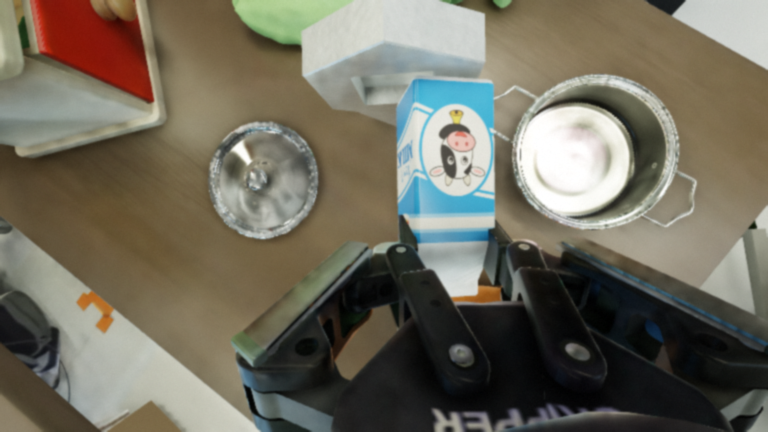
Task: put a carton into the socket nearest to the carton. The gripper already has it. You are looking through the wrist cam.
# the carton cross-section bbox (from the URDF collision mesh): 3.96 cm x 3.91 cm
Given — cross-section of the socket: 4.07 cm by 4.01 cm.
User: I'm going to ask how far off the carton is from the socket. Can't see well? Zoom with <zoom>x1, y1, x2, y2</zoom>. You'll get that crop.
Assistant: <zoom>250, 0, 590, 340</zoom>
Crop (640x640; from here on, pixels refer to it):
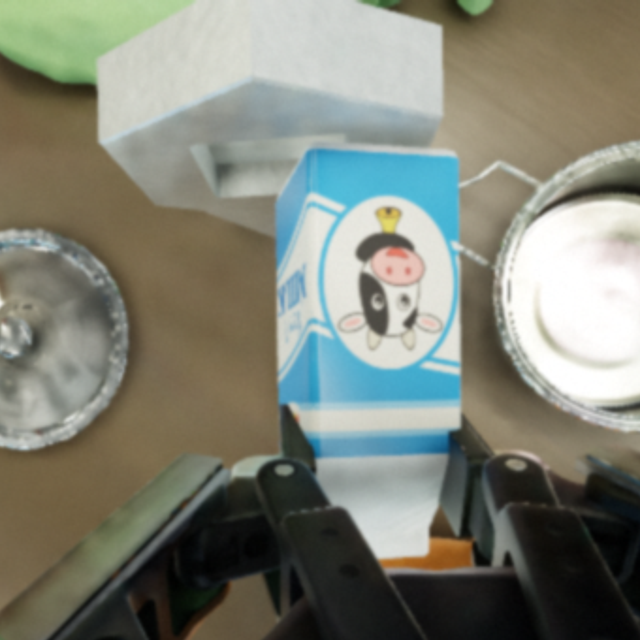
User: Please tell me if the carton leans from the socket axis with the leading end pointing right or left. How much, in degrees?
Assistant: 0 deg
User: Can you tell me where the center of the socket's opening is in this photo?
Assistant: (273, 170)
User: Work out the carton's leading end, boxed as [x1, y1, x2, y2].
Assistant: [276, 137, 459, 200]
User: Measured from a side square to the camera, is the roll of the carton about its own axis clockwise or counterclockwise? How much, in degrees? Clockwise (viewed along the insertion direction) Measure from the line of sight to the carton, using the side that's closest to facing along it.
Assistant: clockwise, 20 deg
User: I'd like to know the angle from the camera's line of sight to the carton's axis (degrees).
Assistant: 69 deg
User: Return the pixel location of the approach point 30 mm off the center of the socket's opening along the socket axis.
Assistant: (275, 276)
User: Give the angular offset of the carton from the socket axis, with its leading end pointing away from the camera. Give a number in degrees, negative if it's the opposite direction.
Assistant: 1
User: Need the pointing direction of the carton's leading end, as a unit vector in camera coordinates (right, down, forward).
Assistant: [-0.01, -1.00, 0.00]
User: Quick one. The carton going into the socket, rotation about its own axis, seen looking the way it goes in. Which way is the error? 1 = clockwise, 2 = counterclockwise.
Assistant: 1
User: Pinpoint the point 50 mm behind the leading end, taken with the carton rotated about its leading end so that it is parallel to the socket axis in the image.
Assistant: (361, 355)
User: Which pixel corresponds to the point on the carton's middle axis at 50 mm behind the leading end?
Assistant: (360, 354)
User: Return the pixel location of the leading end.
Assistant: (359, 173)
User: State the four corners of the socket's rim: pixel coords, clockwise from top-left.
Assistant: (186, 145), (348, 133), (344, 190), (216, 198)
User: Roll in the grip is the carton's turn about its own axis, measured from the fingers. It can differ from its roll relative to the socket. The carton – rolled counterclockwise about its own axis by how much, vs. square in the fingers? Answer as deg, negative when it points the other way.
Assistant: -11
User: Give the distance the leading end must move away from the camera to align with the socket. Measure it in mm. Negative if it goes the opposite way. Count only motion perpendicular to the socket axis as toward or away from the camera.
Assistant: 1.5
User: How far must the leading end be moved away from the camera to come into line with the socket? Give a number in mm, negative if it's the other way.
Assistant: 1.5
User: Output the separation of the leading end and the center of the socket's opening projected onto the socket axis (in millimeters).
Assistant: 2.8 mm
